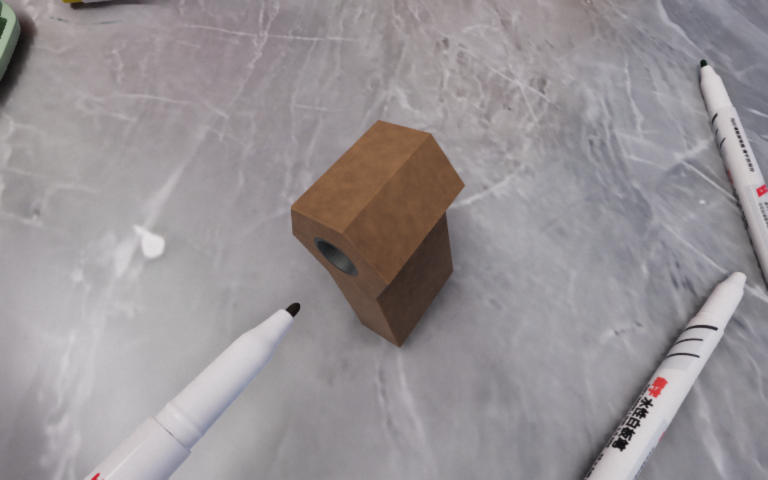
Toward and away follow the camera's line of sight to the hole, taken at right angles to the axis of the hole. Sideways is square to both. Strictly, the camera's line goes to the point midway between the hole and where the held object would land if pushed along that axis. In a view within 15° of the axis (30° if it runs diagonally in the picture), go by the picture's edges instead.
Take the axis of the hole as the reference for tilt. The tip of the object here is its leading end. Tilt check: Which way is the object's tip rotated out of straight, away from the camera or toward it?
The tip is rotated 12° away from the camera.

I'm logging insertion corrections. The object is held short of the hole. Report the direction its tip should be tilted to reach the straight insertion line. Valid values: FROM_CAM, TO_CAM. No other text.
TO_CAM

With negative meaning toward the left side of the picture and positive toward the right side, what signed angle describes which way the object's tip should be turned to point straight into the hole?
-3°

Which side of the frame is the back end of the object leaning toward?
Left

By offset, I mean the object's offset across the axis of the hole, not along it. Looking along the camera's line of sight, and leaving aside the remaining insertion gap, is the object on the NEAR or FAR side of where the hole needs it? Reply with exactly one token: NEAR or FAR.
FAR

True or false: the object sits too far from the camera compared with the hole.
True

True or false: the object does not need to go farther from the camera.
True

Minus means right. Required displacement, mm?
0.7 mm
